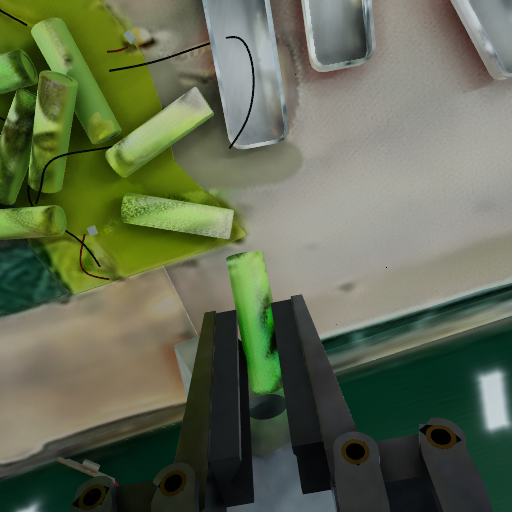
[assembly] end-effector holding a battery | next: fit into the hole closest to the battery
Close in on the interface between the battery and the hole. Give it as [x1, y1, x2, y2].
[200, 210, 450, 460]
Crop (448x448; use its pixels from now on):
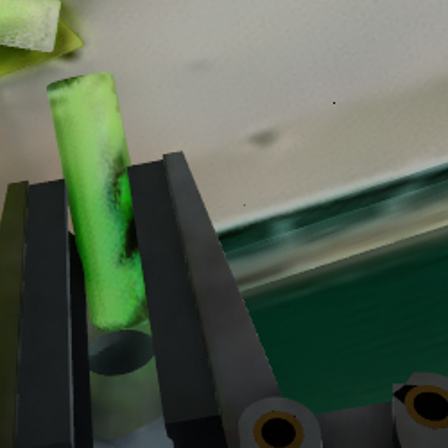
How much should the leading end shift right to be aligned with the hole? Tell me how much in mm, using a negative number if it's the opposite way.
-3
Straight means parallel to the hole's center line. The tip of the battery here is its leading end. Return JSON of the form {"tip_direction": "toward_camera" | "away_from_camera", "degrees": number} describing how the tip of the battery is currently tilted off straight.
{"tip_direction": "toward_camera", "degrees": 19}
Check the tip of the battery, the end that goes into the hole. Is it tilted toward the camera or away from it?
Toward the camera
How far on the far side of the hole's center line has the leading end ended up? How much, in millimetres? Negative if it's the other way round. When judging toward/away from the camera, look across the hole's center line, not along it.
4
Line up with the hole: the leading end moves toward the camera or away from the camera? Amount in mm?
Toward, 4 mm
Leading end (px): [126, 320]
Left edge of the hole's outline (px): [82, 359]
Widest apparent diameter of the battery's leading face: 70 px
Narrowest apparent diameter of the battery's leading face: 17 px
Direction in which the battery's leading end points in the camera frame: [0.19, 0.98, -0.07]
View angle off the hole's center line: 56°
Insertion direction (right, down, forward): [0.19, 0.95, 0.25]
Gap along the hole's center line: 4 mm
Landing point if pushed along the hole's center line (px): [129, 337]
